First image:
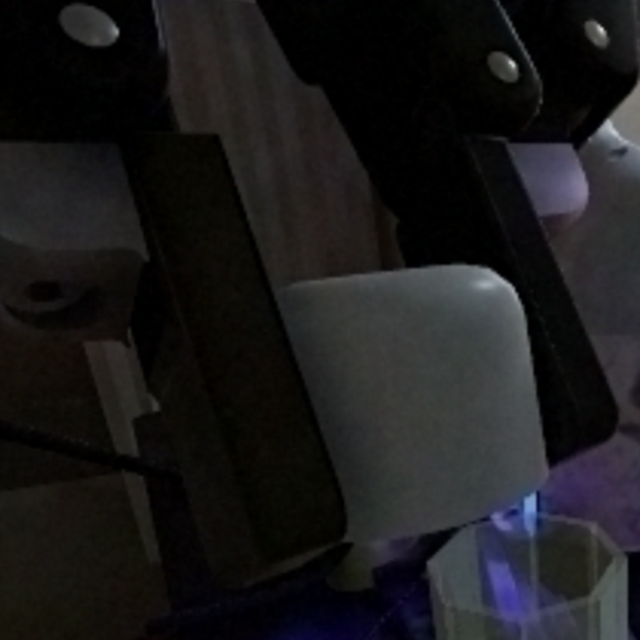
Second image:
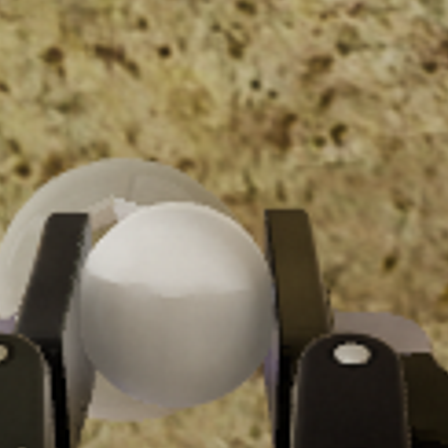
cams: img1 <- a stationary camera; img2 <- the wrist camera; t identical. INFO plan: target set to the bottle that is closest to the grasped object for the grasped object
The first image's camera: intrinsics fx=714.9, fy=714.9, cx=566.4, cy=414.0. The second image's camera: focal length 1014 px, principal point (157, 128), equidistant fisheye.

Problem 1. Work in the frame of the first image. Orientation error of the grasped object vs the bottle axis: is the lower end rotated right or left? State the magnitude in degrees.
Right, 3°
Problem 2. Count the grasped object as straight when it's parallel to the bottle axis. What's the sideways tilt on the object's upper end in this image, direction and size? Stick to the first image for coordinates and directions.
Left, 3°
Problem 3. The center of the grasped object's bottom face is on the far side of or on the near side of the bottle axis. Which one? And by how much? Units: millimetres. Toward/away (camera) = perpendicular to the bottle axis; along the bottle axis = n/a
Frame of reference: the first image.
Near side, 0.5 mm
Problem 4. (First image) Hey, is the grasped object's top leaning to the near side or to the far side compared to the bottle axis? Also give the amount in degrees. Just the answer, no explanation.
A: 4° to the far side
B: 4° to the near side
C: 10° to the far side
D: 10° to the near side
C
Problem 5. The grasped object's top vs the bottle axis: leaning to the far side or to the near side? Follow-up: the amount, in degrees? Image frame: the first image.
Far side, 10°
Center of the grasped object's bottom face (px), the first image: (416, 492)
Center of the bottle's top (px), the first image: (526, 559)
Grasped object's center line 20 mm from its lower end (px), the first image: (385, 306)
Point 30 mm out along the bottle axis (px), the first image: (508, 305)
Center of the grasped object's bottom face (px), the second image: (178, 294)
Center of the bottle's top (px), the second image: (116, 265)
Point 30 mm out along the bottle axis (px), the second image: (108, 246)
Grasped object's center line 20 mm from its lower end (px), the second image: (174, 311)
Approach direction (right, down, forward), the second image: [0.00, 0.22, 0.98]
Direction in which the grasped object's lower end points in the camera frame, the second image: [0.05, 0.04, 1.00]
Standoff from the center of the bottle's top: 10.5 mm
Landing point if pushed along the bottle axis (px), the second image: (177, 297)
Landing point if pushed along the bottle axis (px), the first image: (427, 575)
